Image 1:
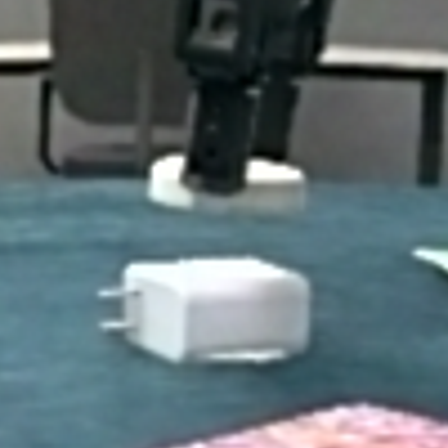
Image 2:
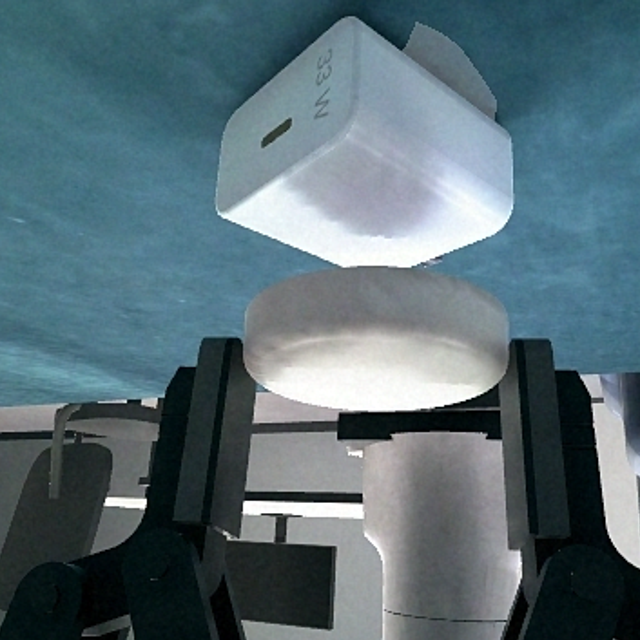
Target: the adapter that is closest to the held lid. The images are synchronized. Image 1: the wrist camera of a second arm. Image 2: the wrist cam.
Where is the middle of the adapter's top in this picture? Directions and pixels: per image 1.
(215, 270)
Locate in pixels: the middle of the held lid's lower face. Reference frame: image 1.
(227, 201)
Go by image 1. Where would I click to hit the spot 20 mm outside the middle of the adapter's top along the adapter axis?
(216, 217)
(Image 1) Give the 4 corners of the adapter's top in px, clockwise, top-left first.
(125, 265), (248, 257), (307, 276), (179, 284)
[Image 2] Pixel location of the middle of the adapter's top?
(360, 225)
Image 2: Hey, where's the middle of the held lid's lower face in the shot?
(374, 325)
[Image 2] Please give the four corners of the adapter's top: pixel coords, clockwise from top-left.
(216, 219), (340, 136), (505, 232), (373, 282)
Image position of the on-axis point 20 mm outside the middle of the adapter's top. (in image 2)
(357, 305)
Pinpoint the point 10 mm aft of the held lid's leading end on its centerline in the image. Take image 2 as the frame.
(374, 369)
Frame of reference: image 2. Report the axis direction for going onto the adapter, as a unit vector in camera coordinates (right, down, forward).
[0.05, -0.96, 0.27]
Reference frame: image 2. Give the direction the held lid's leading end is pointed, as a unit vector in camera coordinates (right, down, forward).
[0.04, -0.94, 0.33]
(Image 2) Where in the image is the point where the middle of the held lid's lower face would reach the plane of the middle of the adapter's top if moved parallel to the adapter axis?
(378, 215)
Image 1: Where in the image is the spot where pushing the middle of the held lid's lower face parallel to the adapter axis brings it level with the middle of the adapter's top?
(225, 272)
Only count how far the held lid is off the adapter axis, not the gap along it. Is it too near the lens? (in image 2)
Yes
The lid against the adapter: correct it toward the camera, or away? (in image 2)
away
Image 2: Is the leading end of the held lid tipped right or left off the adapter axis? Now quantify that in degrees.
1° left
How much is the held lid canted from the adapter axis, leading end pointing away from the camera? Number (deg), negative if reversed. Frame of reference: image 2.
3
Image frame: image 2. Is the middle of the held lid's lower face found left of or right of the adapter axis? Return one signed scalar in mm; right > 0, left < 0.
3.9
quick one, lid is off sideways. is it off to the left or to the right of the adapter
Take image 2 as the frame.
to the right
